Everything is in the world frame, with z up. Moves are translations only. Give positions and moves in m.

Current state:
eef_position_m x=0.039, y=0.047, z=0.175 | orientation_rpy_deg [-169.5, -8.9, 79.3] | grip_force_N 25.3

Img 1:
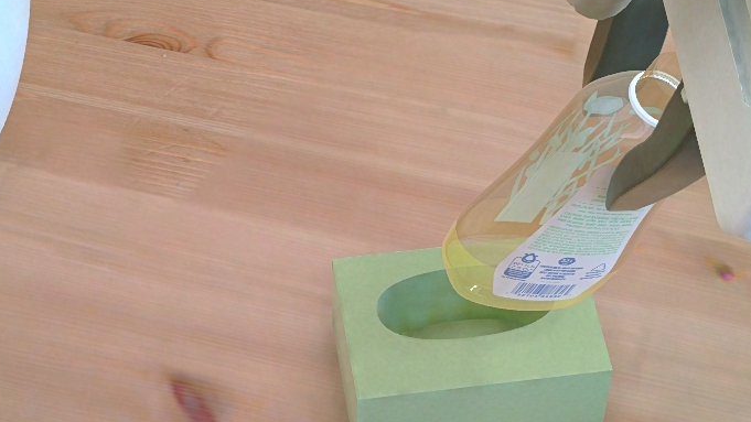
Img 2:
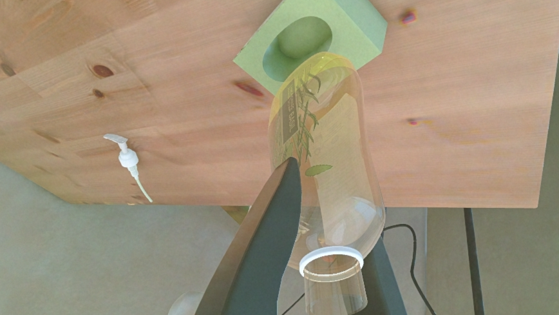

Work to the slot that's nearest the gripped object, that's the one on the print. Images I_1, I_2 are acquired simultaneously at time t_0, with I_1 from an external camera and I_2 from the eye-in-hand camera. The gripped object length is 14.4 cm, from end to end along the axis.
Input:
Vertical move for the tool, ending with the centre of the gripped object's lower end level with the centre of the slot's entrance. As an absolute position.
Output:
x=0.039, y=0.047, z=0.135
